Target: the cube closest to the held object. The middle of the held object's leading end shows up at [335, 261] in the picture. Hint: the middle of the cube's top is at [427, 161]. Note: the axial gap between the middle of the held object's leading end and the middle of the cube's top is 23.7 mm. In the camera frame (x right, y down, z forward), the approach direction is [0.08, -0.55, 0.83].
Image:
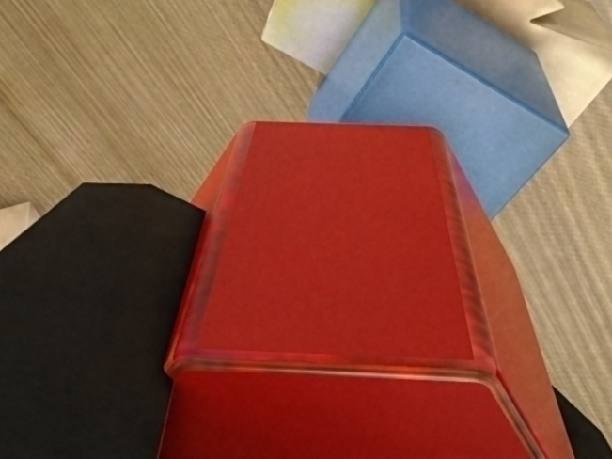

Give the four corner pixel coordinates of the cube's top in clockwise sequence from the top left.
[403, 29], [575, 134], [448, 270], [291, 186]

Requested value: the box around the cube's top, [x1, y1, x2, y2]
[291, 29, 575, 270]

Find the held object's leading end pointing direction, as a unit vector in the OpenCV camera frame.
[0.05, -0.49, 0.87]

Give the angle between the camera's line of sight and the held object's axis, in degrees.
35°

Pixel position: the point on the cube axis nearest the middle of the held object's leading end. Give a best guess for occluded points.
[436, 259]

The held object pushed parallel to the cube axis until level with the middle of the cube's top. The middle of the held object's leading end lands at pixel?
[344, 164]

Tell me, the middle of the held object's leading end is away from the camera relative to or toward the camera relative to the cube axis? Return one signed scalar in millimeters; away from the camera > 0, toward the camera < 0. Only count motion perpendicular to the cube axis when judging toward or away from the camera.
0

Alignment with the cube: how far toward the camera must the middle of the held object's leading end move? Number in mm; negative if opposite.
0

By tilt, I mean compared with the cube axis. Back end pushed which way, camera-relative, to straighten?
Away from the camera.

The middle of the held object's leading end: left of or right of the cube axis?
Left

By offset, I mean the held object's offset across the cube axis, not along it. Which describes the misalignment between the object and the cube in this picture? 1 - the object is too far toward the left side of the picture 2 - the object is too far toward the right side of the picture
1

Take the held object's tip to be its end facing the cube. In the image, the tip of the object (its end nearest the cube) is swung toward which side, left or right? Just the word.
left
